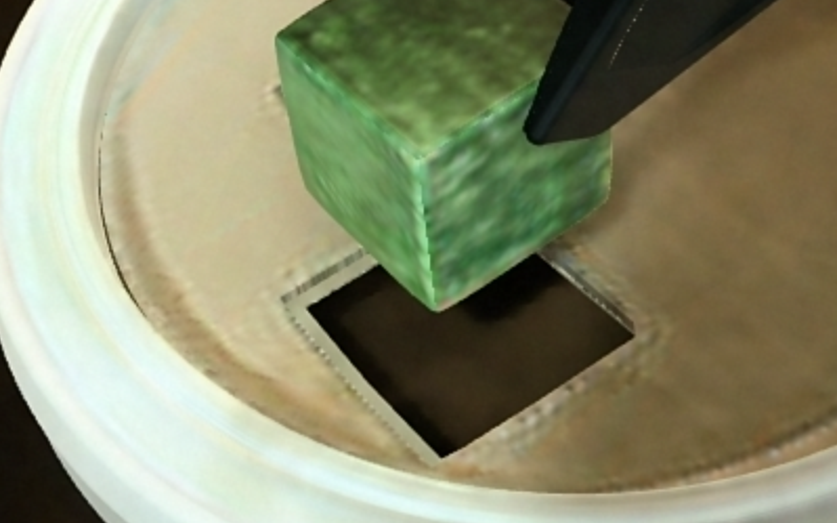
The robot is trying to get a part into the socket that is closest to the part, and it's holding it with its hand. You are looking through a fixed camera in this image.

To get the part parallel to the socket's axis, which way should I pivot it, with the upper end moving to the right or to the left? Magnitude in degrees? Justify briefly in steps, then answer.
Leading end at (453, 196)
20 mm back along its center line: (443, 89)
If it were straight, that would be at (440, 87)
The difference has a component of 1.8 px to the right
At about 8.2 px/mm, that's 1.8 / 8.2 = 0.2 mm
Its upper end leans asin(0.2 / 20) = 1° that way, so its leading end points to the left
=> Left, 1°
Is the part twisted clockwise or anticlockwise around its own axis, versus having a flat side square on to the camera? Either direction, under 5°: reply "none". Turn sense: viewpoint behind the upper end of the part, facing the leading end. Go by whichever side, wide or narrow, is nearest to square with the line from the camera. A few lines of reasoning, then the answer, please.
Across its leading end, its midline runs from (365, 254) to (539, 141)
Square to the camera, that would run from (343, 208) to (565, 184)
So it's rolled about 34° anticlockwise
=> Anticlockwise
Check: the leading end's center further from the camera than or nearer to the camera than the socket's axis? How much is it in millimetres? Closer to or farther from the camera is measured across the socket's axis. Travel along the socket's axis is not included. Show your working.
Leading end at (453, 196), socket at (453, 316)
Gap along the axis ≈ 13.0 mm
Pushed straight in, it lands at (461, 259)
Its miss has a component of 54.7 px further from the camera
Scale that way ≈ 5.63 px/mm
Offset = 54.7 / 5.63 = 9.7 mm
=> Further, 9.7 mm
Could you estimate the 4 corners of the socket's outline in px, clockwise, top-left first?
(274, 301), (470, 179), (644, 331), (433, 473)
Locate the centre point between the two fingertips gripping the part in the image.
(471, 65)
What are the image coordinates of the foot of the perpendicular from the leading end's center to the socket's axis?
(445, 253)
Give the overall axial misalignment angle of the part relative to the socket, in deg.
1°
